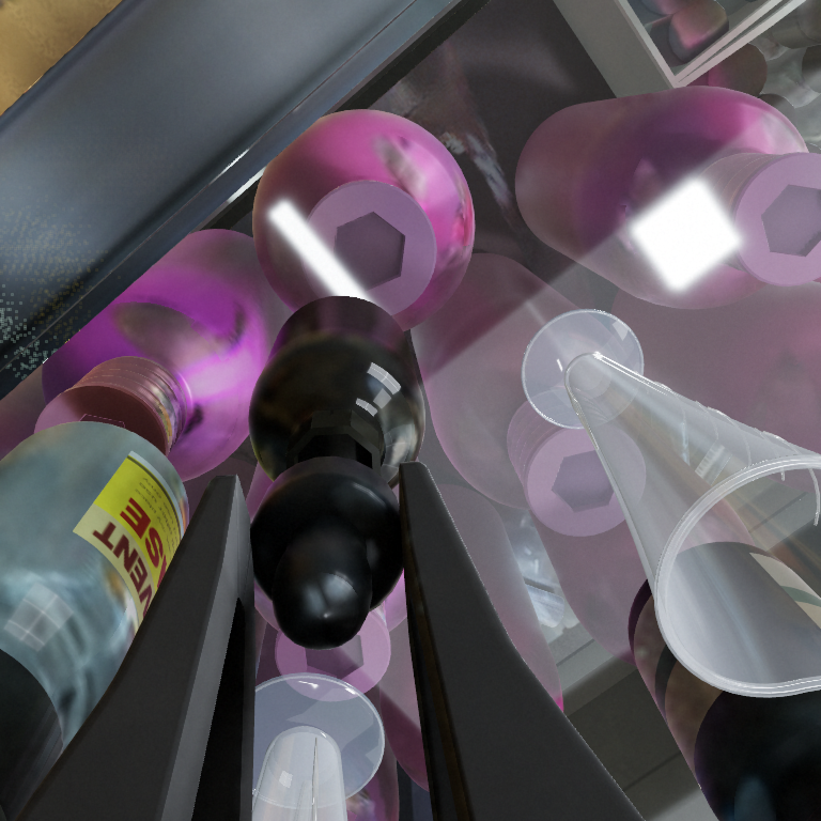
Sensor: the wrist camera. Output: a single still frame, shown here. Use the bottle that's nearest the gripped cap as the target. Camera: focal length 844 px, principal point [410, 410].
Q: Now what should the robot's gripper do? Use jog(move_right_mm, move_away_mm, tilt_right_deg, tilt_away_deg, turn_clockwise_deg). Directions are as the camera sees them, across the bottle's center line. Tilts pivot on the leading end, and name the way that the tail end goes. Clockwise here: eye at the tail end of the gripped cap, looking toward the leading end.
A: jog(-0.1, -1.6, 1, 9, 0)
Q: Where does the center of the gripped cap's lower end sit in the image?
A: [330, 525]
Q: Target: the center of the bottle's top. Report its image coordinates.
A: [333, 470]
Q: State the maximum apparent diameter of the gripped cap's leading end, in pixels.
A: 146 px
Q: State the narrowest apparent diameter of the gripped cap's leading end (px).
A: 140 px
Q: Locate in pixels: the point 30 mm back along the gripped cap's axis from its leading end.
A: [321, 600]
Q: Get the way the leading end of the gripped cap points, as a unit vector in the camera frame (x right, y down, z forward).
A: [-0.06, -0.16, 0.99]
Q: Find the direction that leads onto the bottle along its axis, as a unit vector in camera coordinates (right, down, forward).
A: [-0.06, -0.30, 0.95]
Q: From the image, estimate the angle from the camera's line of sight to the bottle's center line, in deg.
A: 22 degrees
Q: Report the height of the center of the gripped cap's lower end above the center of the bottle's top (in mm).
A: 18.3 mm
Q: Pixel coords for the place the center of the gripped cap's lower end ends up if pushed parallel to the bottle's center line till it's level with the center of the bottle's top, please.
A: [333, 479]
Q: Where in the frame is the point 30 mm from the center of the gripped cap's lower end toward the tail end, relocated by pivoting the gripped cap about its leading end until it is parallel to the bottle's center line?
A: [321, 636]
